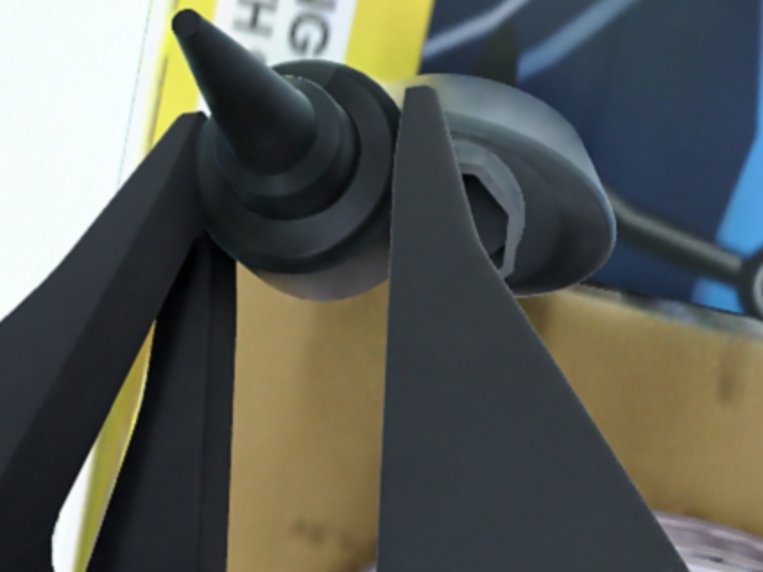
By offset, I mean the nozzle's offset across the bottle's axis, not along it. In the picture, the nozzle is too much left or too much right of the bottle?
Too much left
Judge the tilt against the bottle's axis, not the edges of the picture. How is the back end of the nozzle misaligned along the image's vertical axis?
Tilted up
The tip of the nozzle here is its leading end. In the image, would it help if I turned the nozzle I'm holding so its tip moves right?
No
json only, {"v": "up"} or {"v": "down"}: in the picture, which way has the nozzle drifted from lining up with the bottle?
{"v": "up"}
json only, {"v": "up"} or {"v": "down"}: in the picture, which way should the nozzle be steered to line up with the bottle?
{"v": "down"}
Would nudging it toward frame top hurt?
Yes
